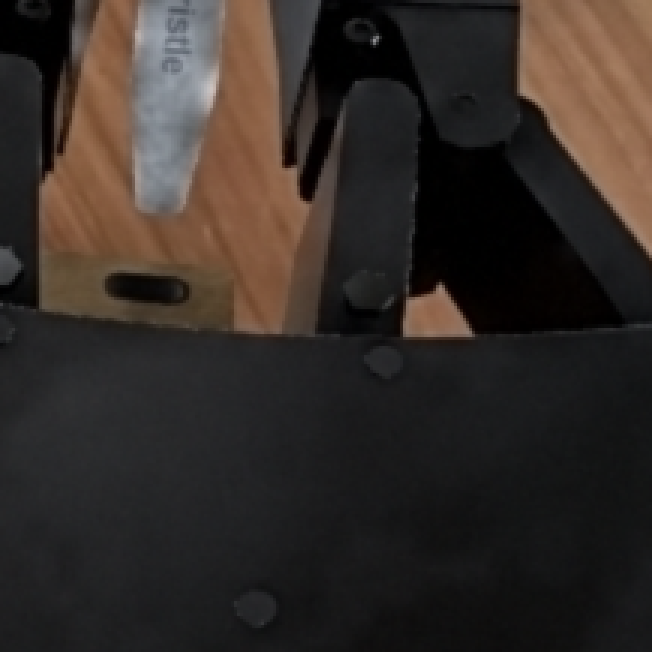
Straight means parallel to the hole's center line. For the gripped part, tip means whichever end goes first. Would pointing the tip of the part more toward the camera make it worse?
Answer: No
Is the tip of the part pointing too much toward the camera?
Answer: No
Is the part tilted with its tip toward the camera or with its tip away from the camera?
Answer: It's tilted 11.7° with its tip away from the camera.
